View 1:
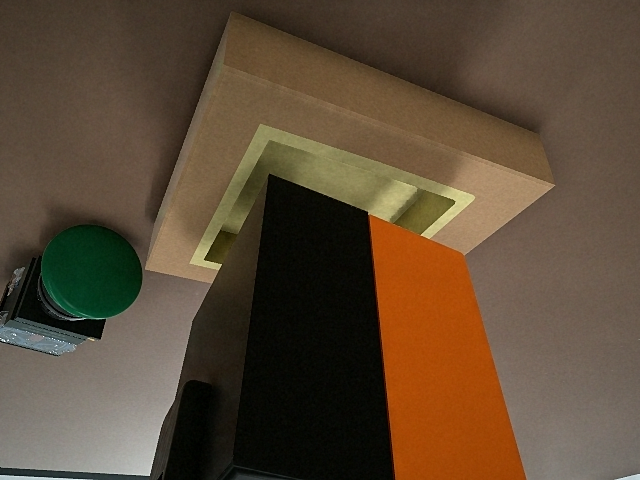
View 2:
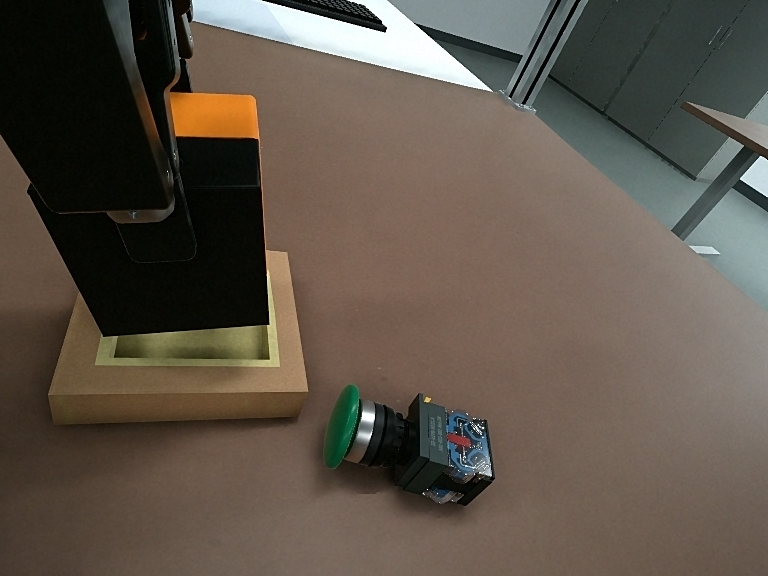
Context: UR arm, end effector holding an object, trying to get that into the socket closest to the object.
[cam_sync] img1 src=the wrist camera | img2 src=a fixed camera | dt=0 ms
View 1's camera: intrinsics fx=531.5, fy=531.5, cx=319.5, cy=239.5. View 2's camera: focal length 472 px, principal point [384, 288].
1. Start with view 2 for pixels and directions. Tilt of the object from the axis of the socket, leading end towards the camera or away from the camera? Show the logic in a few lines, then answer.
Leading end at [193, 278]
10 mm back along its center line: [190, 264]
If it were straight, that would be at [195, 262]
The difference has a component of 1.5 px towards the camera
At about 1.39 px/mm, that's 1.5 / 1.39 = 1.1 mm
Its rear end leans asin(1.1 / 10) = 6° that way, so its leading end points away from the camera
So: away
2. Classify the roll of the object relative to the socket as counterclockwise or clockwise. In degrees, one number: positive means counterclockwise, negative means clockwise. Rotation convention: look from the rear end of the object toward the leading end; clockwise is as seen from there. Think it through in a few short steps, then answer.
Across its leading end, its midline runs from [115, 282] to [266, 274]
Matched to the socket, that would run from [114, 283] to [266, 274]
So it's rolled about 1° clockwise
So: -1
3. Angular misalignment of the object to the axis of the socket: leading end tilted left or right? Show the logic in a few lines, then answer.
Leading end at [193, 278]
10 mm back along its center line: [190, 264]
If it were straight, that would be at [195, 262]
The difference has a component of 4.6 px left
At about 2.3 px/mm, that's 4.6 / 2.3 = 2.0 mm
Its rear end leans asin(2.0 / 10) = 12° that way, so its leading end points right
So: right
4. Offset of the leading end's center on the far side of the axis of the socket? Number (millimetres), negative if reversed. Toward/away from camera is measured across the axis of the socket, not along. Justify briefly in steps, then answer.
View 2: leading end at [193, 278], socket at [196, 309]
View 1: leading end at [319, 285], socket at [320, 232]
Let g be the gap along the axis, d the offset away from view 2's camera, and s the offset to the right in view 2
s ≈ -2.9 mm
In view 2 it looks 14.7 mm out along the axis: 0.7 g + 0.72 d + 0.01 s = 14.7
In view 1 it looks -0.5 mm across the axis (right is positive): 0.89 d - 0.46 s = -0.5
Solving: g = 23.2 mm, d = -2.1 mm
So: -2.1
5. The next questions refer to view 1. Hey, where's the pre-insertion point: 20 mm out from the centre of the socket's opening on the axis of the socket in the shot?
[321, 282]
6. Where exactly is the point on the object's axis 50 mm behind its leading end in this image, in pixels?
[318, 432]
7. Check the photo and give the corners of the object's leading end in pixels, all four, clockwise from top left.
[269, 171], [464, 247], [354, 365], [192, 318]
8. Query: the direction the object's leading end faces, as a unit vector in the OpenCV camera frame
[0.00, -0.68, 0.73]
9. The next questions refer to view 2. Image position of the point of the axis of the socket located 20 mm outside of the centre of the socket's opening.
[199, 281]
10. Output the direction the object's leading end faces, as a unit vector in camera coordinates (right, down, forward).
[-0.15, 0.65, 0.75]
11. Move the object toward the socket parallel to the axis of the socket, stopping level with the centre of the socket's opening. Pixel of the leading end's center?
[190, 311]
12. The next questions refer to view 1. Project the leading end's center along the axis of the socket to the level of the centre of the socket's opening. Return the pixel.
[319, 227]
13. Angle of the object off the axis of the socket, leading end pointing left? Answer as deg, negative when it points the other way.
0
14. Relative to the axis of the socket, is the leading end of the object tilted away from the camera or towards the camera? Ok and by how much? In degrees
away, 13°
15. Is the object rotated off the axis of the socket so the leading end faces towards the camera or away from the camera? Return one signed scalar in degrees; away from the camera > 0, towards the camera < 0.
13
